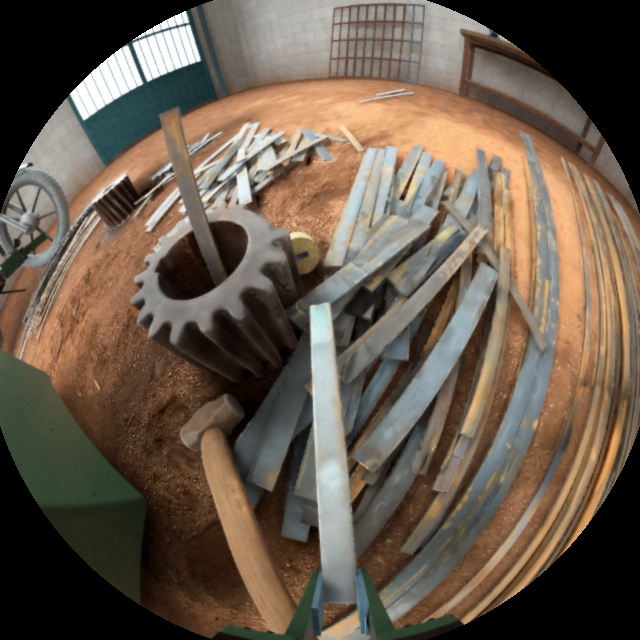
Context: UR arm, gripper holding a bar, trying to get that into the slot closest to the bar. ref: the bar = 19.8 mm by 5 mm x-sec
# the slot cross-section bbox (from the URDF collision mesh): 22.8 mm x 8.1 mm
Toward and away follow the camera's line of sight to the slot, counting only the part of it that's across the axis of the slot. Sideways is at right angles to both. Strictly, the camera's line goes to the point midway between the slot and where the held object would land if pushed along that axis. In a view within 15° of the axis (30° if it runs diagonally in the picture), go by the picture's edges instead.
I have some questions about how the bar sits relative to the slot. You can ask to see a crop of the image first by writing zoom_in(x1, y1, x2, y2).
zoom_in(240, 210, 410, 380)
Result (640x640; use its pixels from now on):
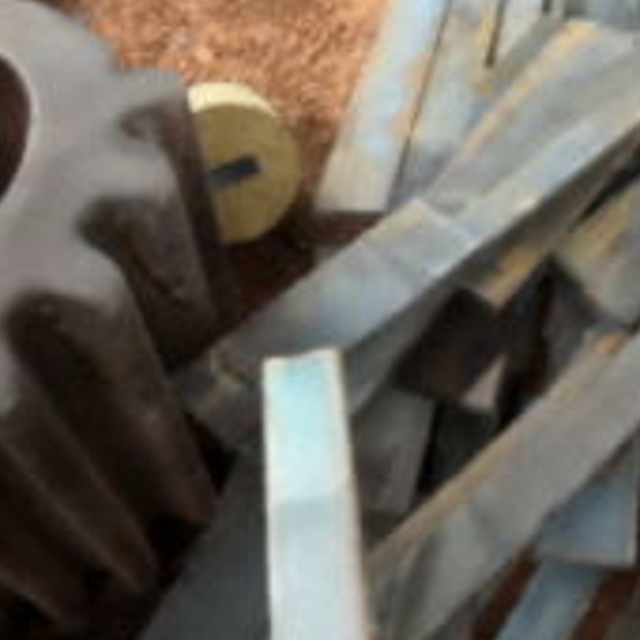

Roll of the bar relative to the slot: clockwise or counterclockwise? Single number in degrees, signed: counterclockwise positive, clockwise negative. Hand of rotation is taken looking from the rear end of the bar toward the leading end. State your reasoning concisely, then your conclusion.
Across its leading end, its midline runs from (263, 368) to (340, 354)
Matched to the slot, that would run from (264, 370) to (339, 351)
So it's rolled about 5° clockwise
=> -5

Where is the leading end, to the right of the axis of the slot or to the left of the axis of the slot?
Left

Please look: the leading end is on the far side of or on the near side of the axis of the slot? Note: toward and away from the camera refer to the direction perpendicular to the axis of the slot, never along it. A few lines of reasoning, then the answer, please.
Leading end at (301, 361), slot at (227, 175)
Gap along the axis ≈ 127.6 mm
Pushed straight in, it lands at (227, 189)
Its miss has a component of 12.9 px to the far side
Scale that way ≈ 2.44 px/mm
Offset = 12.9 / 2.44 = 5.3 mm
=> Far side

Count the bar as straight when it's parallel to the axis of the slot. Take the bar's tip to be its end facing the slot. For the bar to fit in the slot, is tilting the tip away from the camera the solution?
Yes

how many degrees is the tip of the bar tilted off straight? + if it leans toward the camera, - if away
+9°

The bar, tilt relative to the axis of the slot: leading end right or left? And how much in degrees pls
13 degrees right

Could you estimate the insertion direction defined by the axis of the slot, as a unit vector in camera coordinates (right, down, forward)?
[-0.22, -0.56, 0.80]

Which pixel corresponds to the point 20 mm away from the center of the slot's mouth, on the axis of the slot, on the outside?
(235, 193)

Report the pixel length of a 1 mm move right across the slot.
2.7

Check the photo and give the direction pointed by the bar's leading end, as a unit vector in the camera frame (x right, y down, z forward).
[-0.05, -0.74, 0.67]

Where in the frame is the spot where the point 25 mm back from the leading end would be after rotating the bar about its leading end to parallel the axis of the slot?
(325, 416)
